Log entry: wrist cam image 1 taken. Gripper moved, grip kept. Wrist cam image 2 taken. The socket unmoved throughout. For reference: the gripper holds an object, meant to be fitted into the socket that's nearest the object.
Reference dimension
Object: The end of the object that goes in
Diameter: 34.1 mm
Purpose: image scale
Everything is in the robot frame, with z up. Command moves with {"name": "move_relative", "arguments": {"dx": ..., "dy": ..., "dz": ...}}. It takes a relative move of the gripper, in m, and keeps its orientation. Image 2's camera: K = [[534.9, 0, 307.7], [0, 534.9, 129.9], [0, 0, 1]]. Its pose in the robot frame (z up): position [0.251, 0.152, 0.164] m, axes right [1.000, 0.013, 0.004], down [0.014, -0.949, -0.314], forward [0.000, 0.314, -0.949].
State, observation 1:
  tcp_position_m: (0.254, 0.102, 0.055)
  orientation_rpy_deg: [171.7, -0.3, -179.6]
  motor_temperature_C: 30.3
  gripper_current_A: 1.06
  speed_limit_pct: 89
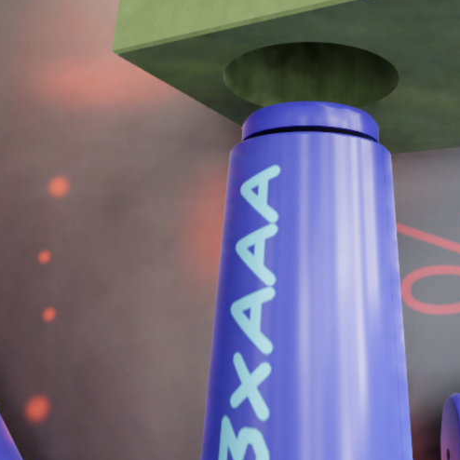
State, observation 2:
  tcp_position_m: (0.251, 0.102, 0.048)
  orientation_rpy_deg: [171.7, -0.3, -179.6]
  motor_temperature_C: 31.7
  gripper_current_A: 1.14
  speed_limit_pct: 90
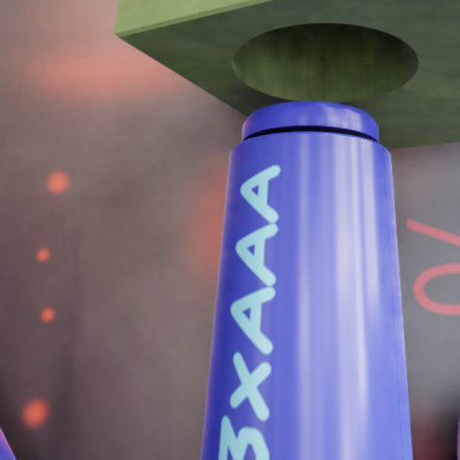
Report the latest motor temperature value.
31.7 C
